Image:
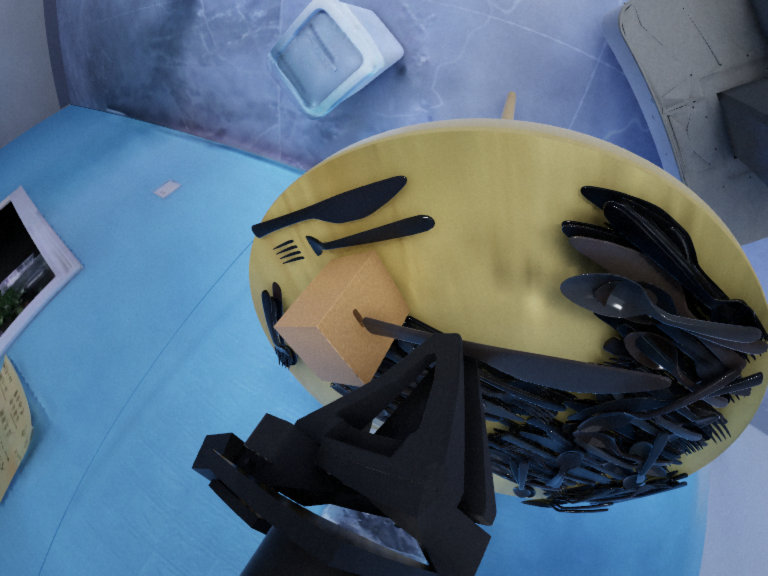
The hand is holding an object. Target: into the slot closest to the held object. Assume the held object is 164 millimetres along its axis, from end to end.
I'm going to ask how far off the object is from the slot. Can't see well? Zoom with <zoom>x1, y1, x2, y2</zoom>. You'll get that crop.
<zoom>330, 260, 450, 380</zoom>
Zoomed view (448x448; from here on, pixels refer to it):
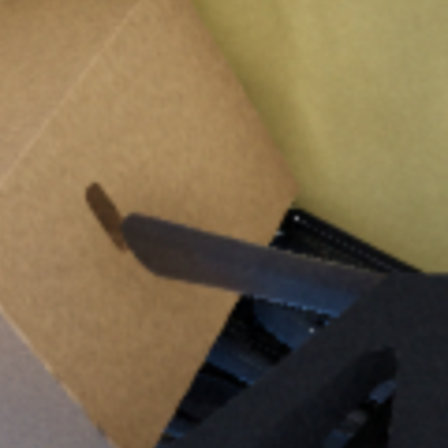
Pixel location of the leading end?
(138, 243)
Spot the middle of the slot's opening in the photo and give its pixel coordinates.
(109, 218)
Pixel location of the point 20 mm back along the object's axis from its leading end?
(218, 262)
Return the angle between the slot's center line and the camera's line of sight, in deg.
46
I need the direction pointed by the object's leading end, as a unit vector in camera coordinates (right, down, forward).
[-0.65, -0.06, 0.76]
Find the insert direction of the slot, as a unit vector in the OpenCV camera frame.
[-0.77, 0.09, 0.63]
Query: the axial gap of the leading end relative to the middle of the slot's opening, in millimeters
10
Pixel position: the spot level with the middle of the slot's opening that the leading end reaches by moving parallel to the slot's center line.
(96, 244)
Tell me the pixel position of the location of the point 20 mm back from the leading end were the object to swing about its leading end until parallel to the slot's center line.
(234, 240)
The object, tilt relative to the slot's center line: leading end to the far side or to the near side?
far side
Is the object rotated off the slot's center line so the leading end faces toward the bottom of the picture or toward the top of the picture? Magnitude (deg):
9° up
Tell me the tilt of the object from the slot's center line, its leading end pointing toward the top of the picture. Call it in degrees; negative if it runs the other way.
9
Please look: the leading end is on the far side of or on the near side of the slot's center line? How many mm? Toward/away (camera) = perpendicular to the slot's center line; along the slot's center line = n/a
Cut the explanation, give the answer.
3 mm to the near side
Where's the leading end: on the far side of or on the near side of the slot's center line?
near side
